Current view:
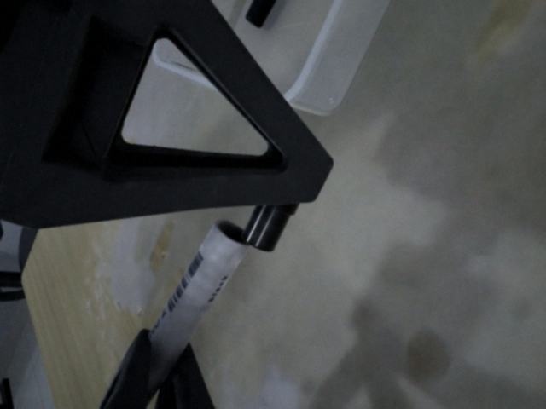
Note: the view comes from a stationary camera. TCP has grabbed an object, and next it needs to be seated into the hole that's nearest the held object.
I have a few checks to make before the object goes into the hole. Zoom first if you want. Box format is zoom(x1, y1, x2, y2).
zoom(200, 170, 320, 290)
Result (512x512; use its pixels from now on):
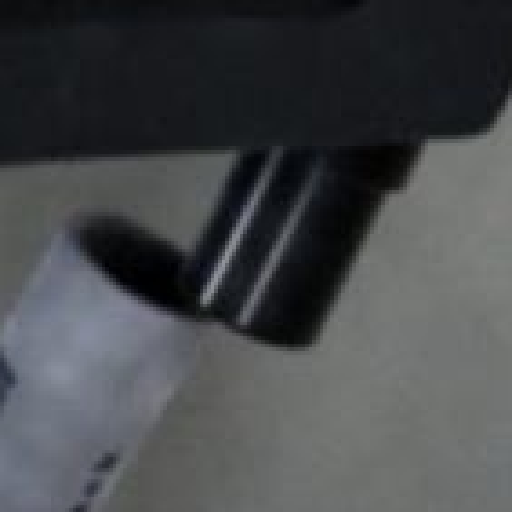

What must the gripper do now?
Swing the object's rear end 7 degrees right and 6 degrees towards the camera, pivoting on its leading end. Move the object 8.6 mm left and 0.9 mm away from the camera. Then guide it straight in.
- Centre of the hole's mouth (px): (147, 263)
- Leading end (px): (246, 314)
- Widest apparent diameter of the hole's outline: 154 px
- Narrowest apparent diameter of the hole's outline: 59 px
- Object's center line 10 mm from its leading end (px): (300, 199)
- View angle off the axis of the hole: 68 degrees
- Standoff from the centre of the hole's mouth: 1.2 mm
